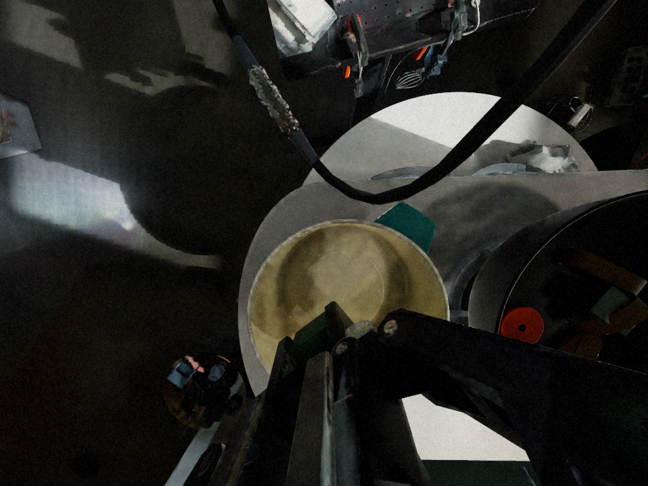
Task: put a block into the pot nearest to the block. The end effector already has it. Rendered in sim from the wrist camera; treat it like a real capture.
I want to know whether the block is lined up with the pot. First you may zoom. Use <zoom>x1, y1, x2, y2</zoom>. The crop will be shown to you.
<zoom>140, 120, 500, 480</zoom>
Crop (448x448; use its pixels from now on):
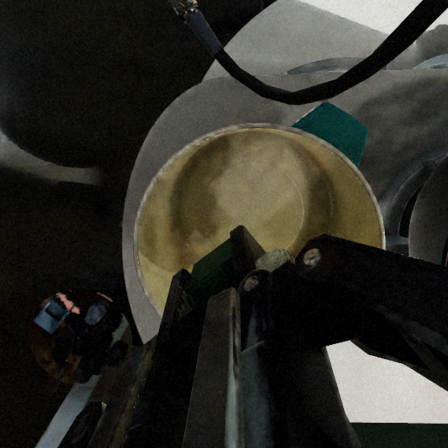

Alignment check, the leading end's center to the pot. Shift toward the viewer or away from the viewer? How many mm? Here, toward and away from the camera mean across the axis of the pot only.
toward, 10 mm

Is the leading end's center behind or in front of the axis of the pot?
behind

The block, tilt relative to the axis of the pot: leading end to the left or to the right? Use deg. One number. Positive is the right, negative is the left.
0

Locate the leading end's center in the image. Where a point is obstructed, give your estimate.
[237, 272]

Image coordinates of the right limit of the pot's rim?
[381, 244]

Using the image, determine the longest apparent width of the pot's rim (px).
244 px

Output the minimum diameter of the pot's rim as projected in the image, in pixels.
231 px

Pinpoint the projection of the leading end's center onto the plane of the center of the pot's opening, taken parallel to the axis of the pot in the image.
[237, 269]

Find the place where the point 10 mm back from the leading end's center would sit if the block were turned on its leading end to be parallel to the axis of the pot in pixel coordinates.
[237, 284]
